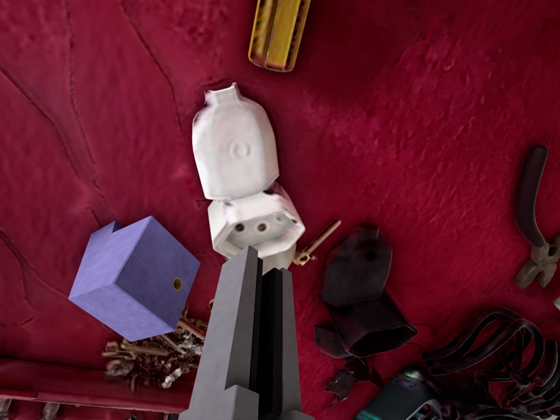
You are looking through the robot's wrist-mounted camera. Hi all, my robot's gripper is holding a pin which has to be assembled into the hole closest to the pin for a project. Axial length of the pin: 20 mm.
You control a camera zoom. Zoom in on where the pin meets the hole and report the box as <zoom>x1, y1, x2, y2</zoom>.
<zoom>130, 230, 260, 360</zoom>
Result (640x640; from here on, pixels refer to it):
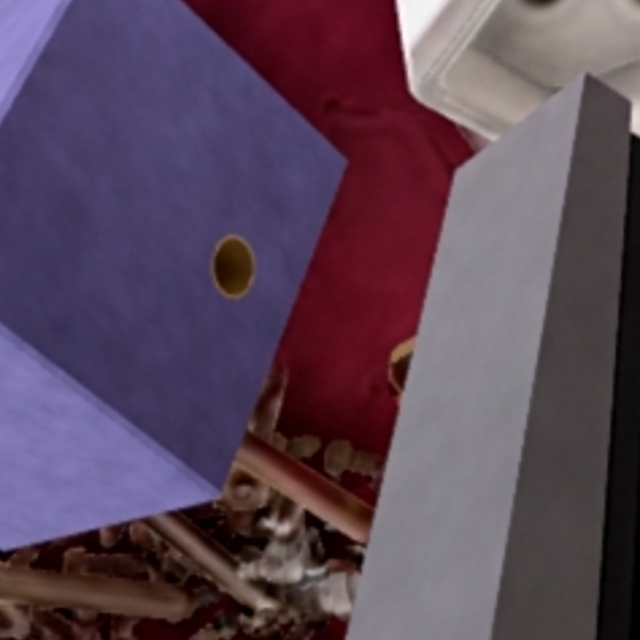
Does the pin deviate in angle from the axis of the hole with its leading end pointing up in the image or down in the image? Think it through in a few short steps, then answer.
Leading end at [400, 374]
10 mm back along its center line: [497, 319]
If it were straight, that would be at [510, 345]
The difference has a component of 28.0 px up in the image
At about 14.76 px/mm, that's 28.0 / 14.76 = 1.9 mm
Its tail end leans asin(1.9 / 10) = 11° that way, so its leading end points down in the image
=> down
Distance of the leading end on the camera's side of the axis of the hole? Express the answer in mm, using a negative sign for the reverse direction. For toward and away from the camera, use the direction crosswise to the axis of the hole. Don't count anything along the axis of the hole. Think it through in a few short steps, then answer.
Leading end at [400, 374], hole at [233, 266]
Gap along the axis ≈ 19.1 mm
Pushed straight in, it lands at [208, 426]
Its miss has a component of 62.1 px towards the camera
Scale that way ≈ 9.53 px/mm
Offset = 62.1 / 9.53 = 6.5 mm
=> 6.5
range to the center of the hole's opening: 15.4 cm
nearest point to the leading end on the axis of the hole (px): [416, 208]
